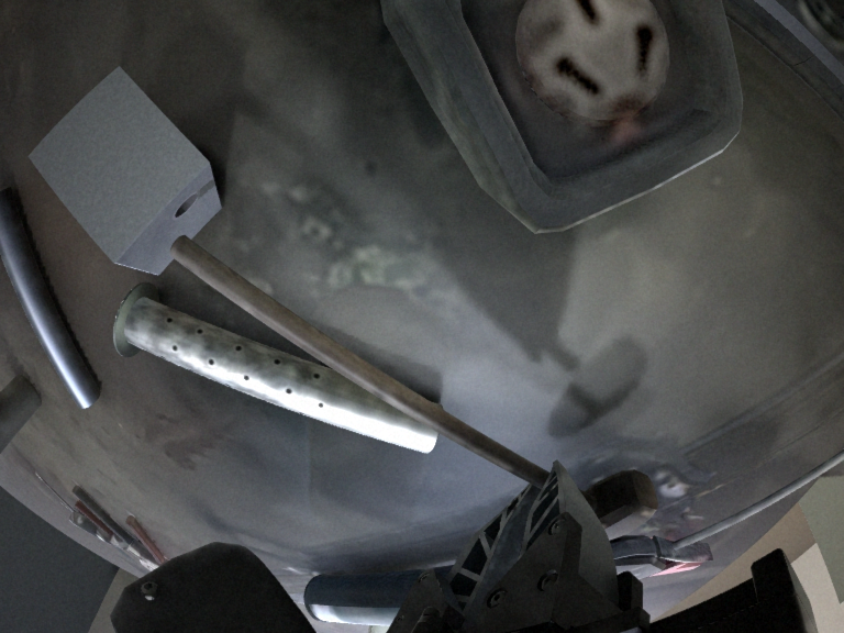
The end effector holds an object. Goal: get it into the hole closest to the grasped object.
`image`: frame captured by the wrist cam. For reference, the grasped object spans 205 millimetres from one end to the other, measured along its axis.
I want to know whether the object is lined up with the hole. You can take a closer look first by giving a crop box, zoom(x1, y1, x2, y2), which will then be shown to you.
zoom(90, 160, 270, 340)
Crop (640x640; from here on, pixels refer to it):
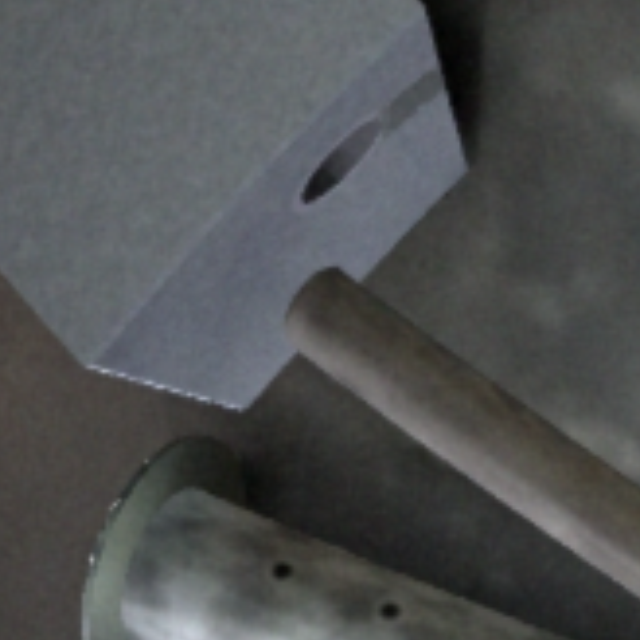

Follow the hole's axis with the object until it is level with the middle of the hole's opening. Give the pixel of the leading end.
[246, 237]

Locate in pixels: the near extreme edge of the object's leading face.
[293, 290]

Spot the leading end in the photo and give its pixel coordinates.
[304, 299]

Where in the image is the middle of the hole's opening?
[341, 161]

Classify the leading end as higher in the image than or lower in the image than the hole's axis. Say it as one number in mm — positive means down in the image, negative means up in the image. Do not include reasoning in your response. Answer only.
10.0

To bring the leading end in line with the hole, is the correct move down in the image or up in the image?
Up

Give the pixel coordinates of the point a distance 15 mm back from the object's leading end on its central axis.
[447, 401]

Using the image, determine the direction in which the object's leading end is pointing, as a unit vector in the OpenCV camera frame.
[-0.79, -0.54, -0.28]

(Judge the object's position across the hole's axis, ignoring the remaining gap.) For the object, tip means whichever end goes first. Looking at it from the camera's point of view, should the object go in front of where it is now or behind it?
behind

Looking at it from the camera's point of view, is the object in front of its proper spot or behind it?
front

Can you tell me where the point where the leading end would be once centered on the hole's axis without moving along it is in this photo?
[397, 219]

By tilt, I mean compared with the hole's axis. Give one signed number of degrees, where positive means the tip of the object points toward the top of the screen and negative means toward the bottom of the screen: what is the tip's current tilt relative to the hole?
-9

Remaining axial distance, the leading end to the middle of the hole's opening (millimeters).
7.4 mm
